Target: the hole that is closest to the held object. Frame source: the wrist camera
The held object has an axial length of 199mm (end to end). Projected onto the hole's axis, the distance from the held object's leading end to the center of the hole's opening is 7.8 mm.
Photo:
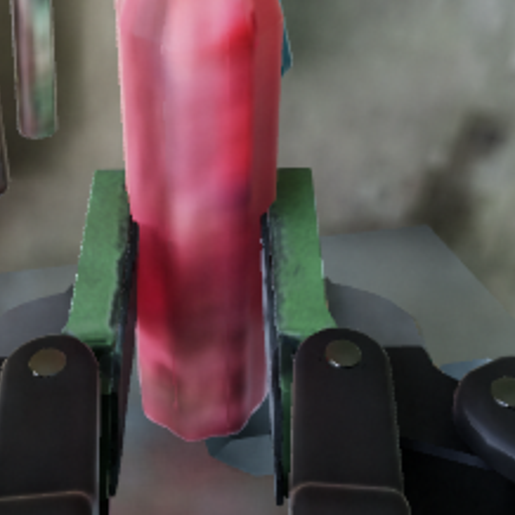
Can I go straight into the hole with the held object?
No. Swing the held object's rear end 17 deg farther from the camera, pivoting on its leading end. Move the held object 12 mm right. Then slide it straight in.
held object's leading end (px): (203, 392)
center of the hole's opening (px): (268, 428)
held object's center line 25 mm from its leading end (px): (200, 294)
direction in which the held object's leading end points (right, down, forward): [0.01, 0.86, 0.51]
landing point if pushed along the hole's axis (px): (204, 429)
